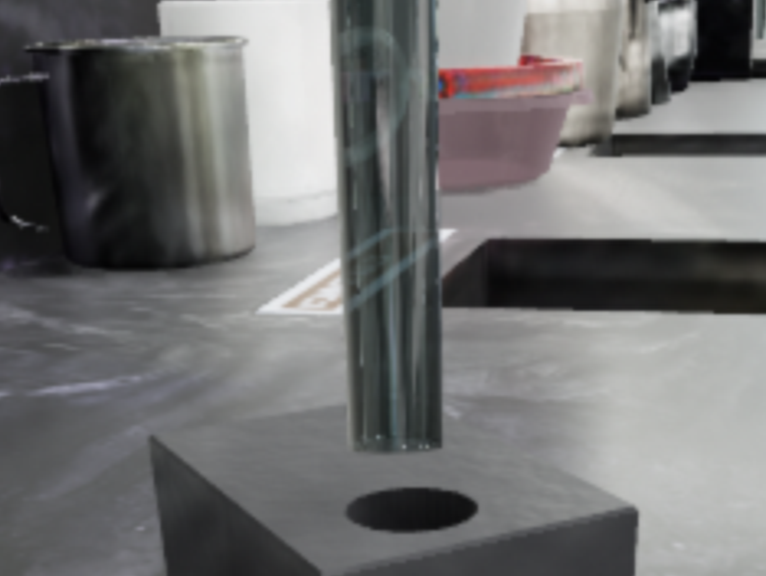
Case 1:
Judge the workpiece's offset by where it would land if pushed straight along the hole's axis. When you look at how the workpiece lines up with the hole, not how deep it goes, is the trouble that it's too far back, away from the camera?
Yes
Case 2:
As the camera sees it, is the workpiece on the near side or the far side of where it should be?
the far side
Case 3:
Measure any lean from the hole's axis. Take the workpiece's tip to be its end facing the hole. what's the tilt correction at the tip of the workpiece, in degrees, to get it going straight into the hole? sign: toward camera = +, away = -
-7.7°
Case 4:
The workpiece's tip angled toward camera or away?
toward
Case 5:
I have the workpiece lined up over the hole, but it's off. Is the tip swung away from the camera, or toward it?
Toward the camera.
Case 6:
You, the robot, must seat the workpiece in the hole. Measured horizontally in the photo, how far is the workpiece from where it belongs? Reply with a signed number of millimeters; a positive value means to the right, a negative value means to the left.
-1.4 mm
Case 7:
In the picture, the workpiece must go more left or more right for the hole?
More right
